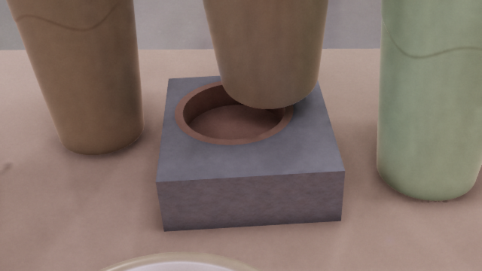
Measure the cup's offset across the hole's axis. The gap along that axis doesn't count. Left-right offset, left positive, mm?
-25.5 mm
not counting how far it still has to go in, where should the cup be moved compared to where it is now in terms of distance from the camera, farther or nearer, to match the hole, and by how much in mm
nearer, 10.0 mm
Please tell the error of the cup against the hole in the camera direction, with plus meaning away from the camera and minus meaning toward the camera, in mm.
+10.0 mm
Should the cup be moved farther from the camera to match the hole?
No
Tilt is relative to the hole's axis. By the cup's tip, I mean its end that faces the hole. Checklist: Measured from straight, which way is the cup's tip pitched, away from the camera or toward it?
The tip is pitched 12.4° away from the camera.
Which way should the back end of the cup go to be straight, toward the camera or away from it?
Away from the camera, by 12.4°.
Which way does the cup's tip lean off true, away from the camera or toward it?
Away
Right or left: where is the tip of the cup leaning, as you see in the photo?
right
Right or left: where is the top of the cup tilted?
left
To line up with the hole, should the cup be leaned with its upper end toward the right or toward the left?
Its upper end should be leaned toward the right.
